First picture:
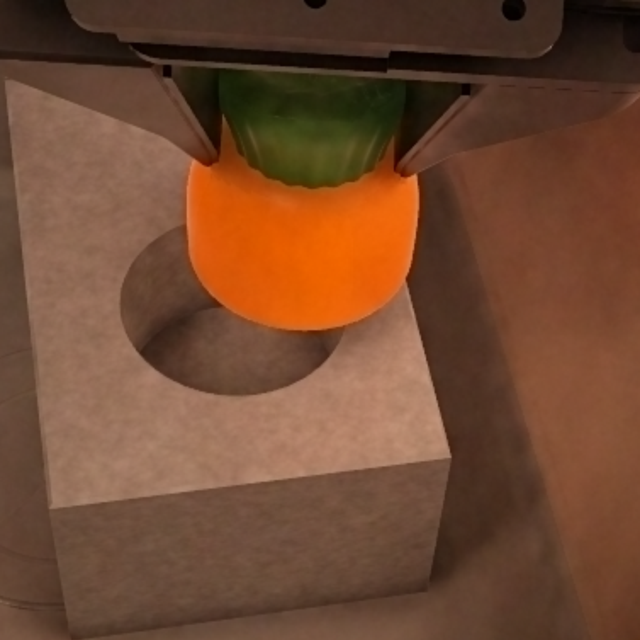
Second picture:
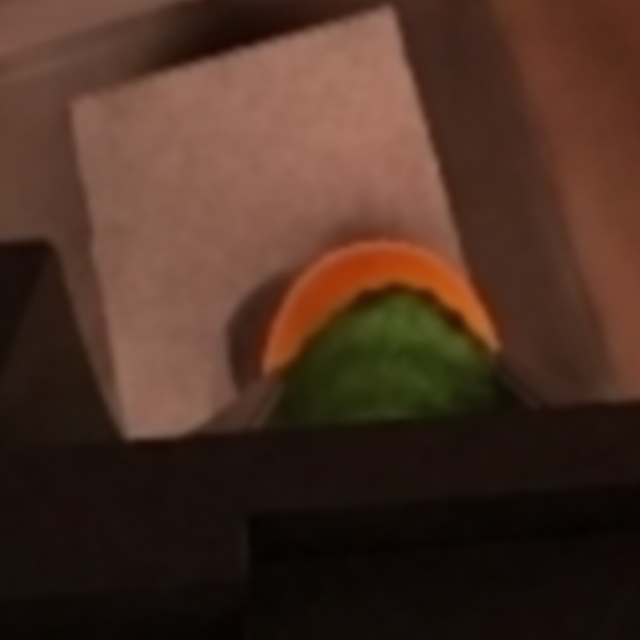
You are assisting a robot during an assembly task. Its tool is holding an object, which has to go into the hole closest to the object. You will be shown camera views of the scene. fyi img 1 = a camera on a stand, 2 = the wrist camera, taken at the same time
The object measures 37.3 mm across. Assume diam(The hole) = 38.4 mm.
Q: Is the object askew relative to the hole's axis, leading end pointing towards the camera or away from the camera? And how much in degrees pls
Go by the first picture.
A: 5° towards
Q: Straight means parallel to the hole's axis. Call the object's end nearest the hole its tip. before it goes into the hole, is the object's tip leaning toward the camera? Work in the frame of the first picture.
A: yes
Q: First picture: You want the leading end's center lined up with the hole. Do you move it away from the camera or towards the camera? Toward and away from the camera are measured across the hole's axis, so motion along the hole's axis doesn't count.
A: towards
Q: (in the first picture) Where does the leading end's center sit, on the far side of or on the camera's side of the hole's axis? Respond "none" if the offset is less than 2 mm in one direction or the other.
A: far side
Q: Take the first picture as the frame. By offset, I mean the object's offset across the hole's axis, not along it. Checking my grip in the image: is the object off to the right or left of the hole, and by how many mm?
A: Right, 10.7 mm
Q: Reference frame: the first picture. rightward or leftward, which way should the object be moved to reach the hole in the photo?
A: leftward
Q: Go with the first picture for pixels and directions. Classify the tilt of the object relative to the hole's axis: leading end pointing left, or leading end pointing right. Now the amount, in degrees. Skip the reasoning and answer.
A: 0°
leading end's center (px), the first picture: (300, 250)
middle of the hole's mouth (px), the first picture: (234, 302)
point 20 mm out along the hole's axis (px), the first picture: (234, 223)
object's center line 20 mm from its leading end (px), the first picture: (304, 158)
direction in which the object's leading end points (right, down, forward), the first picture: [-0.05, 0.64, 0.76]
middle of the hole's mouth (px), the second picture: (321, 389)
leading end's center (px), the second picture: (381, 366)
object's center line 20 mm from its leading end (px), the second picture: (383, 393)
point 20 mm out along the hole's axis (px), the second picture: (316, 433)
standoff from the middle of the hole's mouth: 8.4 mm
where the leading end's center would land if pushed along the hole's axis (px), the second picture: (380, 351)
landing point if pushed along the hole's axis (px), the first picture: (299, 282)
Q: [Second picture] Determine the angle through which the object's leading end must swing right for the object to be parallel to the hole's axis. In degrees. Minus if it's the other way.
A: -1
